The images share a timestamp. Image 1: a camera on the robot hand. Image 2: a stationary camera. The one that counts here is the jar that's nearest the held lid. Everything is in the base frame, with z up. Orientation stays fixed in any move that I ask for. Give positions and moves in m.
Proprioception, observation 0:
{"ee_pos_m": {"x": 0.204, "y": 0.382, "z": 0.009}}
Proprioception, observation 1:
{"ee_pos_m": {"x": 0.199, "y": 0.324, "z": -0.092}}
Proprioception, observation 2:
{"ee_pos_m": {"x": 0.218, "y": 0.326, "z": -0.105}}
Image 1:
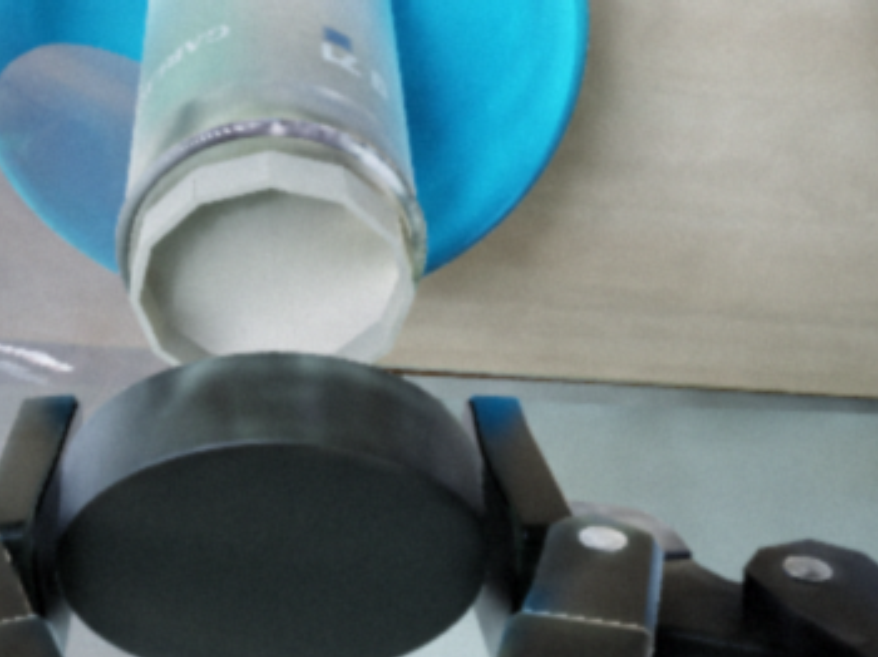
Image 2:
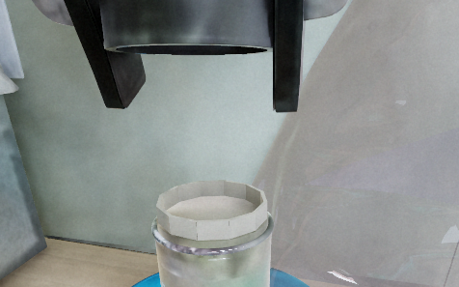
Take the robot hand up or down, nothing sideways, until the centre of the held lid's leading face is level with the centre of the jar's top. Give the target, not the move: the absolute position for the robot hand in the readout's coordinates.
{"x": 0.218, "y": 0.326, "z": -0.158}
